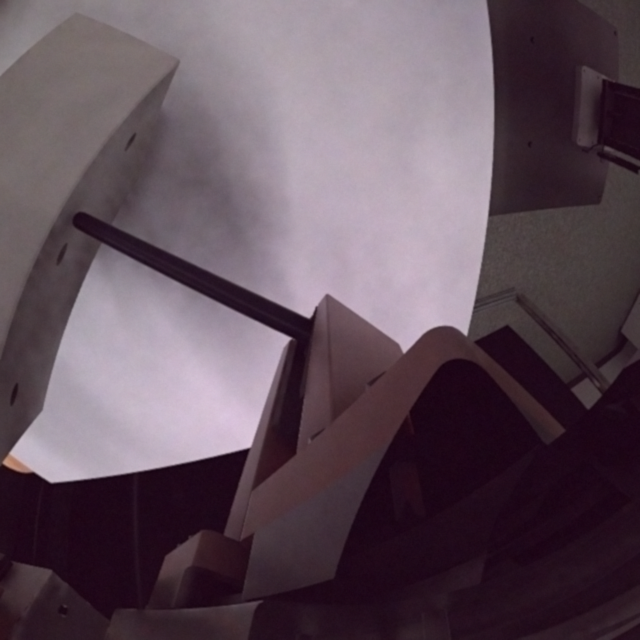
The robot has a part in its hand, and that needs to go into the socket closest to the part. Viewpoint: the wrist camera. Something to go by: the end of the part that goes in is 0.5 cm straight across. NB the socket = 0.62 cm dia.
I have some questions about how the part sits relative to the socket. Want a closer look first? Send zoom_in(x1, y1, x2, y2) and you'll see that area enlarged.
zoom_in(20, 120, 190, 290)
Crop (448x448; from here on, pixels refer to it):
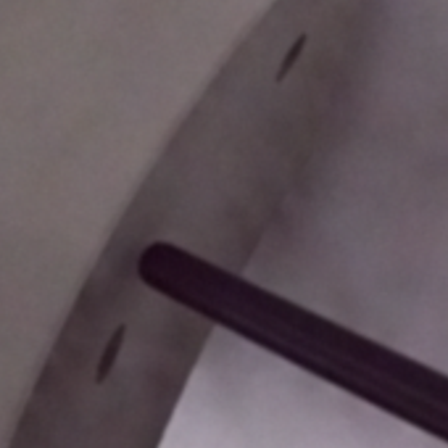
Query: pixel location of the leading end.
[142, 256]
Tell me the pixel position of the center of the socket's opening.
[110, 353]
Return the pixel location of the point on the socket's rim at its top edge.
[123, 323]
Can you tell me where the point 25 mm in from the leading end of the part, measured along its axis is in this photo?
[378, 374]
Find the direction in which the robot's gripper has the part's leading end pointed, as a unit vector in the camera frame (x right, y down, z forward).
[-0.79, -0.40, -0.47]
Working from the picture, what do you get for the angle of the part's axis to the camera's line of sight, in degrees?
69°
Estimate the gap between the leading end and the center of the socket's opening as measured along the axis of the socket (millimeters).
0.3 mm
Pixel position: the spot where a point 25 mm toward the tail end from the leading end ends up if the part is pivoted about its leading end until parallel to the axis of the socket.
[378, 372]
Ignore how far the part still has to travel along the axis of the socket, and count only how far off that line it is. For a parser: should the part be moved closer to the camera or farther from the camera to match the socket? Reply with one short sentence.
It should be moved farther from the camera.
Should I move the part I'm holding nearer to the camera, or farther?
I should move it farther.
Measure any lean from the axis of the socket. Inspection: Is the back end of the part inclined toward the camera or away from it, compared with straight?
The back end is inclined 6° toward the camera.
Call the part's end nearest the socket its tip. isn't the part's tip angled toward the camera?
no
